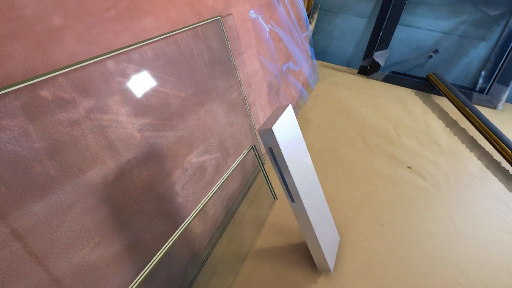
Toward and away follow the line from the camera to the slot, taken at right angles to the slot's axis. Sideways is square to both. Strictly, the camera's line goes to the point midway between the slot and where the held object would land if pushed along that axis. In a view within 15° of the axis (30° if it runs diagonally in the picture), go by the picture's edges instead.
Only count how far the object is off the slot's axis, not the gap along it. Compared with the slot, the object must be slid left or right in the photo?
Right

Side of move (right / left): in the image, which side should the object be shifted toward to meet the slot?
Right
